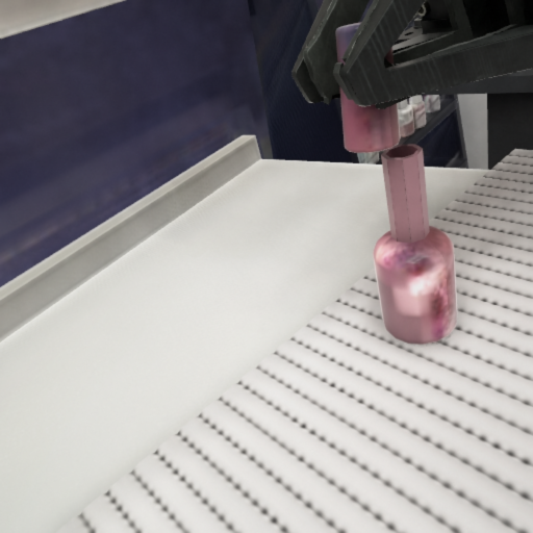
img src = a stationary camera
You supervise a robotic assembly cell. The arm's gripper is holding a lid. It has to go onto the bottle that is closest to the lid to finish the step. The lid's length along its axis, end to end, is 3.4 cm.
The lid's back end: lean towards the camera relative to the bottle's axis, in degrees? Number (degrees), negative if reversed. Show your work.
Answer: If it were straight, the lid would be seen about 69° from end-on
It's seen about 76° from end-on
Its back end leans 76 - 69 = 7° further from the camera, so its lower end points nearer to the camera
So: -7
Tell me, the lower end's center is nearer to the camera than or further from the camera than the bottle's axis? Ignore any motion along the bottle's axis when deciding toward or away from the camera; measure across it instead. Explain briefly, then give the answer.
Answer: Lower end at (372, 146), bottle at (401, 151)
Gap along the axis ≈ 5.5 mm
Pushed straight on, it lands at (374, 163)
Its miss has a component of 6.8 px nearer to the camera
Scale that way ≈ 1.26 px/mm
Offset = 6.8 / 1.26 = 5.4 mm
So: nearer
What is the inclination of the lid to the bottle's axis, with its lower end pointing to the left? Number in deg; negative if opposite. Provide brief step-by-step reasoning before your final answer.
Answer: Lower end at (372, 146)
10 mm back along its center line: (369, 111)
If it were straight, that would be at (368, 113)
The difference has a component of 1.7 px to the right
At about 3.56 px/mm, that's 1.7 / 3.56 = 0.5 mm
Its back end leans asin(0.5 / 10) = 3° that way, so its lower end points to the left
So: 3
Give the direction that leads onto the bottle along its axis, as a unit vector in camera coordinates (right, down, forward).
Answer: [0.24, 0.82, 0.52]
